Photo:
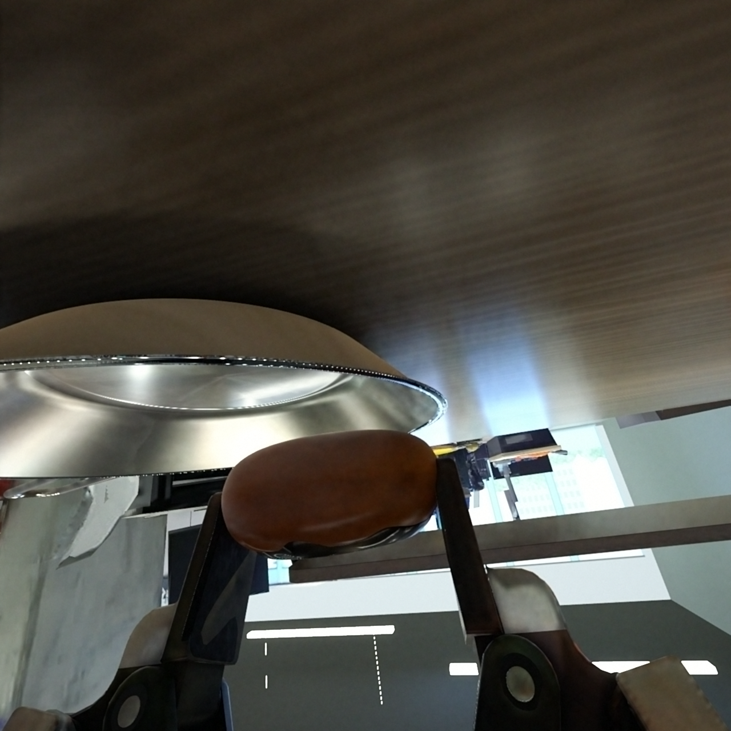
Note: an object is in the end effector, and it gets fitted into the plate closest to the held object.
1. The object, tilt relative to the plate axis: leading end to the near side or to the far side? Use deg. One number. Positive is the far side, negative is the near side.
2
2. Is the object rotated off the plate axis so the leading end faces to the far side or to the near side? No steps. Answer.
far side
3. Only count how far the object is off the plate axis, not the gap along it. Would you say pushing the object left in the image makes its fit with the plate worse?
No
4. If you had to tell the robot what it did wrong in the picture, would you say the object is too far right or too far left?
I'd say it's too far right.
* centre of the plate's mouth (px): (218, 446)
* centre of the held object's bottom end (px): (333, 448)
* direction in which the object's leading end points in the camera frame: [-0.14, -0.91, 0.39]
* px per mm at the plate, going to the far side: 0.7
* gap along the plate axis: 4.3 mm
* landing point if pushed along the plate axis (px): (331, 434)
